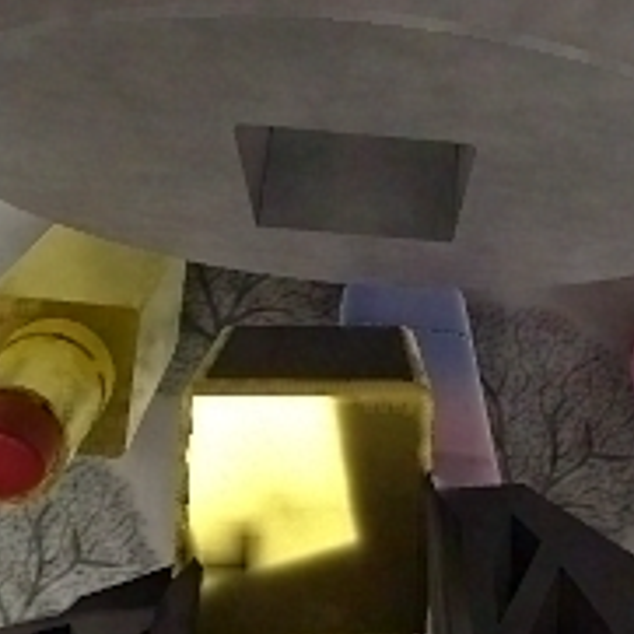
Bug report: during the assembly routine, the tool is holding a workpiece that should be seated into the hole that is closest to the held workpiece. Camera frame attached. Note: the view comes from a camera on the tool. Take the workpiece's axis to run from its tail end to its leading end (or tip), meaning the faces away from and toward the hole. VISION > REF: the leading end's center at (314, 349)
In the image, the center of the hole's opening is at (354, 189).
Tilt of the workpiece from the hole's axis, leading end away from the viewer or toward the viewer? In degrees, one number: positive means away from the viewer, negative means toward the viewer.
-19
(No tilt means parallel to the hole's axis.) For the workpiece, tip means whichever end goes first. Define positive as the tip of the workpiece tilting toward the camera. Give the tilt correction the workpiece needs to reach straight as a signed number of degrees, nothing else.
-19
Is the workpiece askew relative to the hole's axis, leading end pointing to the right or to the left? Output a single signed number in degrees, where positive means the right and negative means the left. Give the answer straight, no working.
-4
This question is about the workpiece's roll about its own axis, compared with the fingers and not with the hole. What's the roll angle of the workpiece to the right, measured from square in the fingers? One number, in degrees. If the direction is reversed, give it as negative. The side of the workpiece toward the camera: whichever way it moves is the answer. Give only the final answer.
-1
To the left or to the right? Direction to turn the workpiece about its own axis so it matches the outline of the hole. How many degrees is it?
left, 2 degrees
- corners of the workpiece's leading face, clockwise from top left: (220, 323), (414, 325), (434, 383), (181, 381)
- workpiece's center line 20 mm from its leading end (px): (305, 566)
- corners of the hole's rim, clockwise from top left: (231, 122), (478, 144), (452, 242), (256, 226)
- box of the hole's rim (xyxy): [231, 122, 478, 242]
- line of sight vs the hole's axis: 73 degrees
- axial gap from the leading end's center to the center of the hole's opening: 16.3 mm
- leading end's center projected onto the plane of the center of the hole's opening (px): (333, 187)
